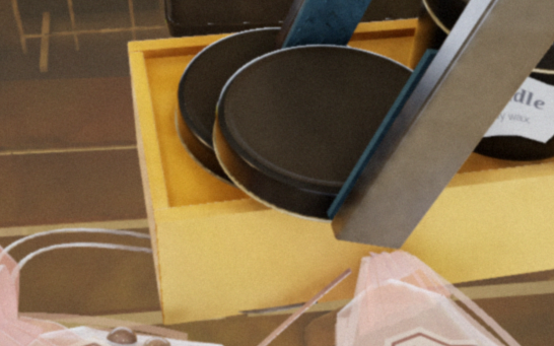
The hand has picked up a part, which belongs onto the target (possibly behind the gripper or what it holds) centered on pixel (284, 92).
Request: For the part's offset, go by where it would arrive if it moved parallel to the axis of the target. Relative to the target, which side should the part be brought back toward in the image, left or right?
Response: Left
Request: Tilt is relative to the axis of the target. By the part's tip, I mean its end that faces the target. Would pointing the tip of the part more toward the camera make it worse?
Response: Yes
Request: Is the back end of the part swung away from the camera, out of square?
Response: Yes
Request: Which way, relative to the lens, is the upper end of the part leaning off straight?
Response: Away from the lens
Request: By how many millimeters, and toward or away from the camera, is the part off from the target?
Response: 22.1 mm toward the camera.
